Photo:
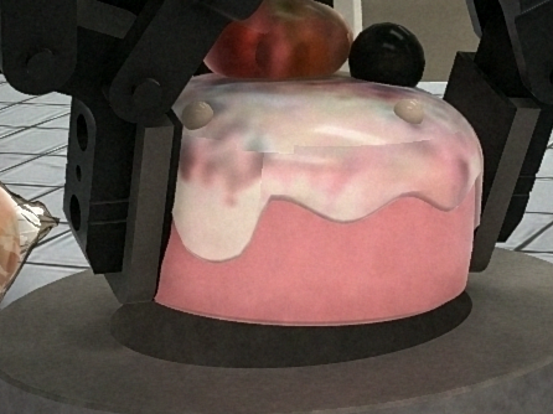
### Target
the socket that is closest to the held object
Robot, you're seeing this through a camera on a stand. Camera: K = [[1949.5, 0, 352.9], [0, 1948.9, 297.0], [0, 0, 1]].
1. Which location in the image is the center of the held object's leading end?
[294, 285]
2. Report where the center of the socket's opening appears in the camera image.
[290, 310]
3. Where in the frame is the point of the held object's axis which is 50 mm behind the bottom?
[302, 15]
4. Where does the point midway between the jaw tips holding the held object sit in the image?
[292, 257]
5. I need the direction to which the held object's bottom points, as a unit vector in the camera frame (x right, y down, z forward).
[-0.04, 0.97, 0.25]
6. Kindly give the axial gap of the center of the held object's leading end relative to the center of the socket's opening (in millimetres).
6 mm
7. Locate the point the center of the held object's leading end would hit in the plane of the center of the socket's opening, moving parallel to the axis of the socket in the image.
[296, 317]
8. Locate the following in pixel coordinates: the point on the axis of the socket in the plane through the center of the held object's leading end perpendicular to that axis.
[288, 278]
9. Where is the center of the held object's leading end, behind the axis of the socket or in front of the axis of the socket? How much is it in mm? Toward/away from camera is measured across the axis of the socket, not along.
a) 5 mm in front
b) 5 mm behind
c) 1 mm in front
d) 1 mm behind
a
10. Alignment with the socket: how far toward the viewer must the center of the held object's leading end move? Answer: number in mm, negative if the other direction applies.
-5
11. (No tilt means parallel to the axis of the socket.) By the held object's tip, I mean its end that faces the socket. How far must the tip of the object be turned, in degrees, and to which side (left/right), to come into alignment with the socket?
5 degrees, right
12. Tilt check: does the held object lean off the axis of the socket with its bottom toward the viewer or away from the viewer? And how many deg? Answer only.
Toward, 1°
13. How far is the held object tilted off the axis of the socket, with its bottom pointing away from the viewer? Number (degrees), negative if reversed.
-1
